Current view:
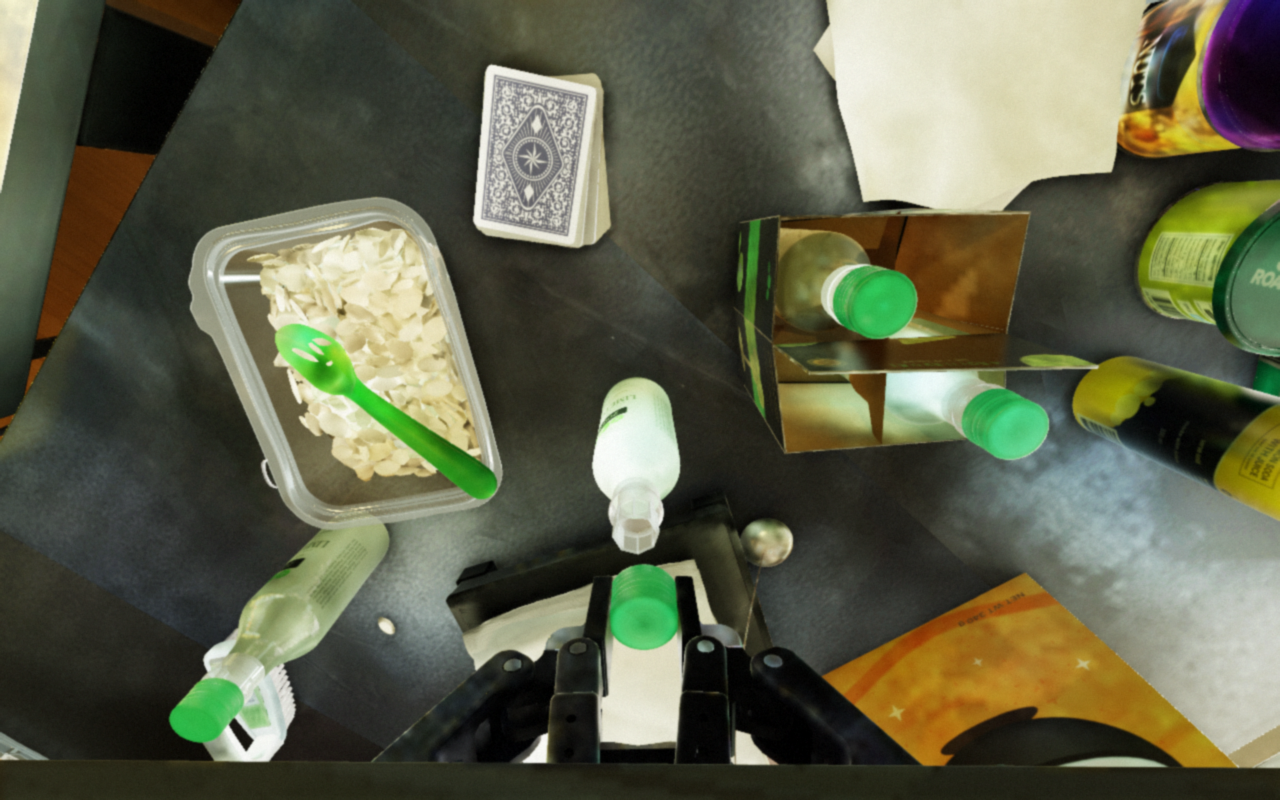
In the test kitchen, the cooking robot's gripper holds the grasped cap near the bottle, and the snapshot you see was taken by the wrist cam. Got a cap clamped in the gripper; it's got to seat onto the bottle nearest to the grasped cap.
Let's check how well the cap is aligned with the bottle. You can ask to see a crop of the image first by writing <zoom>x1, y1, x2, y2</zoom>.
<zoom>540, 480, 730, 670</zoom>
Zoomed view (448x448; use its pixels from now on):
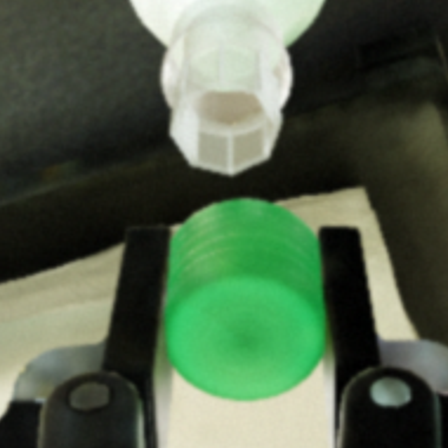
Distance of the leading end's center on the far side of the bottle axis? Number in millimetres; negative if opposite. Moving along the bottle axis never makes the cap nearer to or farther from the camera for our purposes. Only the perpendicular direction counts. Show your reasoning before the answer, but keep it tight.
Leading end at (244, 258), bottle at (226, 128)
Gap along the axis ≈ 28.9 mm
Pushed straight on, it lands at (243, 154)
Its miss has a component of 26.0 px away from the camera
Scale that way ≈ 4.72 px/mm
Offset = 26.0 / 4.72 = 5.5 mm
Final answer: 5.5
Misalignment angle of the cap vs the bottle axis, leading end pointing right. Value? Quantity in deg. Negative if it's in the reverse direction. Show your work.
Leading end at (244, 258)
10 mm back along its center line: (244, 302)
If it were straight, that would be at (245, 302)
The difference has a component of 0.7 px left
At about 6.51 px/mm, that's 0.7 / 6.51 = 0.1 mm
Its rear end leans asin(0.1 / 10) = 1° that way, so its leading end points right
Final answer: 1
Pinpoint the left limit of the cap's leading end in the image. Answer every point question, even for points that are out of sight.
(167, 258)
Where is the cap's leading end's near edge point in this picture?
(244, 193)
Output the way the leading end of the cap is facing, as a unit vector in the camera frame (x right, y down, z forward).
[0.01, -0.33, 0.95]
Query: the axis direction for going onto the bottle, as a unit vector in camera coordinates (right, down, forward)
[0.00, -0.33, 0.95]
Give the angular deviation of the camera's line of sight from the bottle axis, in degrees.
33°
